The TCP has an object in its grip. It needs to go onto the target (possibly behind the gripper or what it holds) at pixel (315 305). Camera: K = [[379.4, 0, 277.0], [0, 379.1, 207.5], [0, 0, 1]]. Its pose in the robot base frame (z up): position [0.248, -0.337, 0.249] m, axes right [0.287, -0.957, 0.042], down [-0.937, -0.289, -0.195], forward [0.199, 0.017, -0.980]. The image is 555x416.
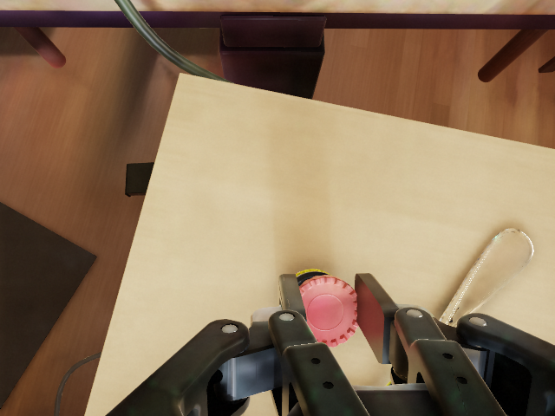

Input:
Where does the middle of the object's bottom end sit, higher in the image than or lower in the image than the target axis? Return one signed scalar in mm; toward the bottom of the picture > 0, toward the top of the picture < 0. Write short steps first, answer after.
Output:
Leading end at (324, 309), target at (315, 305)
Gap along the axis ≈ 8.6 mm
Pushed straight on, it lands at (321, 308)
Its miss has a component of 3.0 px toward the bottom of the picture
Scale that way ≈ 2.18 px/mm
Offset = 3.0 / 2.18 = 1.4 mm
=> +1.4
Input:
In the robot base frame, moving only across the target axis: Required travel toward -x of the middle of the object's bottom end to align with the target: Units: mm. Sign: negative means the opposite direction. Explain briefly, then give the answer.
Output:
Move to the right ≈ -2.5 mm, along [0.29, -0.96, 0.00]
Move toward the bottom of the picture ≈ -1.4 mm, along [-0.96, -0.29, 0.00]
x: -2.5 × 0.29 + -1.4 × -0.96 = 0.6 mm
=> -0.6
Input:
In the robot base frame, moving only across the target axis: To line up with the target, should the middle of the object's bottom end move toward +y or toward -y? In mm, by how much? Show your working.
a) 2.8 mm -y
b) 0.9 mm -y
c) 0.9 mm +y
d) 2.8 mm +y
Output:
Move to the right ≈ -2.5 mm, along [0.29, -0.96, 0.00]
Move toward the bottom of the picture ≈ -1.4 mm, along [-0.96, -0.29, 0.00]
y: -2.5 × -0.96 + -1.4 × -0.29 = 2.8 mm
=> d
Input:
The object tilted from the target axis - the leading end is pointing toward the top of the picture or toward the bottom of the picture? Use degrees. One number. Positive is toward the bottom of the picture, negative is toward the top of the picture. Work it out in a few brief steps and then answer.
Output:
Leading end at (324, 309)
10 mm back along its center line: (328, 317)
If it were straight, that would be at (327, 310)
The difference has a component of 6.2 px toward the bottom of the picture
At about 2.44 px/mm, that's 6.2 / 2.44 = 2.5 mm
Its rear end leans asin(2.5 / 10) = 14° that way, so its leading end points toward the top of the picture
=> -14
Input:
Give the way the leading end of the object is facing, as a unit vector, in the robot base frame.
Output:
[0.24, 0.09, -0.97]
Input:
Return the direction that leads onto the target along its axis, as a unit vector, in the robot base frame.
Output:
[0.00, 0.00, -1.00]
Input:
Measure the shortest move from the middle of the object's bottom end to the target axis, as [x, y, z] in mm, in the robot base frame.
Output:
[0.6, 2.8, 0.0]
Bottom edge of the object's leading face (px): (323, 343)
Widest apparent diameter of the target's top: 70 px
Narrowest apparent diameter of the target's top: 66 px
